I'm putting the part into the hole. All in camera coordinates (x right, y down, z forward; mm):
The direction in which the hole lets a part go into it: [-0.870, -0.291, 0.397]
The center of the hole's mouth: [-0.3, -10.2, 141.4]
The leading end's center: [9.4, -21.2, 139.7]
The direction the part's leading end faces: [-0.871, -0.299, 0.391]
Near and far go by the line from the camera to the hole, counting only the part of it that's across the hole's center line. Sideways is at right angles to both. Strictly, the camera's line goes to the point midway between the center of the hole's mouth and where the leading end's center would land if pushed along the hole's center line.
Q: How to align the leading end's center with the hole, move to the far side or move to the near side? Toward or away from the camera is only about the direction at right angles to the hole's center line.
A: Near side
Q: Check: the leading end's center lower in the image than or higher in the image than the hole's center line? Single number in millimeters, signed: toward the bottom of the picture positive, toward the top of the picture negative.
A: -13.3
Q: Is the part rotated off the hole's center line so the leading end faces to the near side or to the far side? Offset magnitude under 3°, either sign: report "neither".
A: neither
